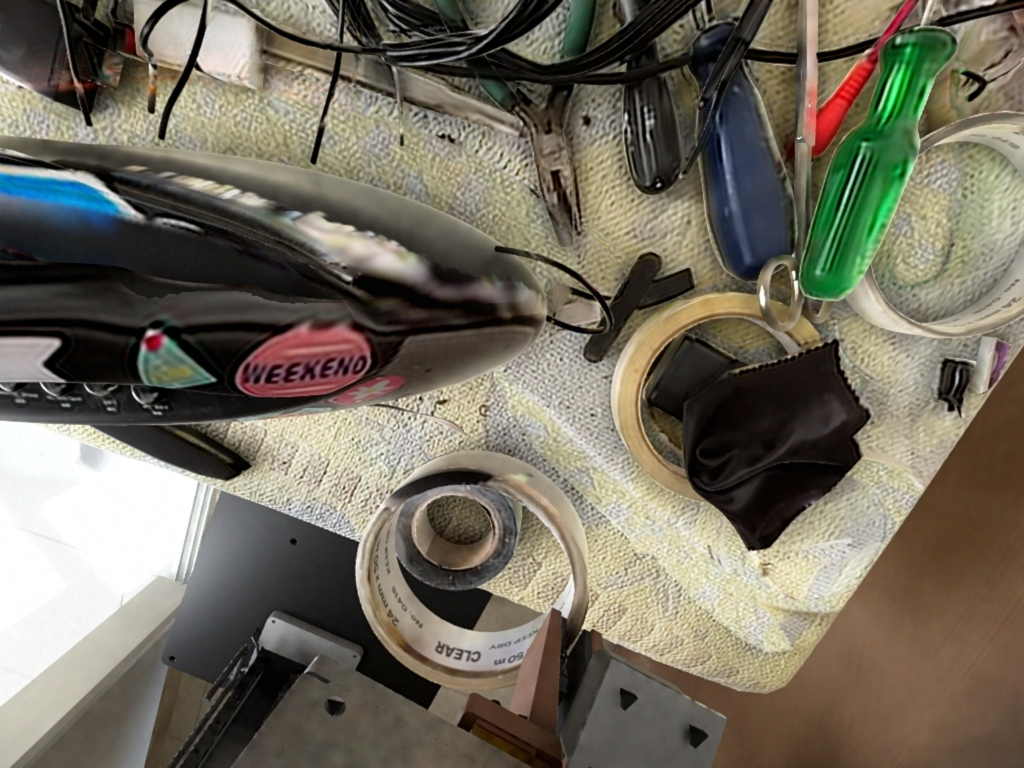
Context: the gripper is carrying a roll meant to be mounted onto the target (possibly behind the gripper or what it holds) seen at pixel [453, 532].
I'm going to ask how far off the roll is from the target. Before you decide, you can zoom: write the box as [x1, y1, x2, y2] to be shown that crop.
[350, 320, 660, 630]
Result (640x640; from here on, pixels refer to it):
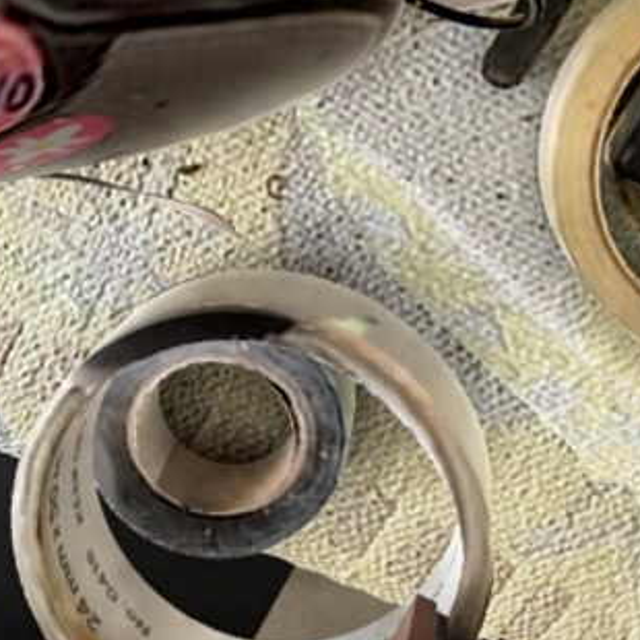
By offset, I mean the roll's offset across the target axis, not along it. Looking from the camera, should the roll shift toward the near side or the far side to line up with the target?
Far side
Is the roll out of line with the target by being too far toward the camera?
Yes
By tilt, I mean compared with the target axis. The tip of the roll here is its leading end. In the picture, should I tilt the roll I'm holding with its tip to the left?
Yes
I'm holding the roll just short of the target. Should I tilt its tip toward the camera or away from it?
Toward the camera.
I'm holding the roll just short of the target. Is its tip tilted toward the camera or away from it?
Away from the camera.
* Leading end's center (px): (273, 471)
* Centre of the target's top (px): (214, 438)
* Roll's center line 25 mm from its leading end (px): (250, 534)
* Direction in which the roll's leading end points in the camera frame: [0.12, -0.14, 0.98]
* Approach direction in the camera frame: [0.05, -0.24, 0.97]
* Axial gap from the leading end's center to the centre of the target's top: 30.9 mm
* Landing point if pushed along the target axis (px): (286, 399)
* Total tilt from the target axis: 7°
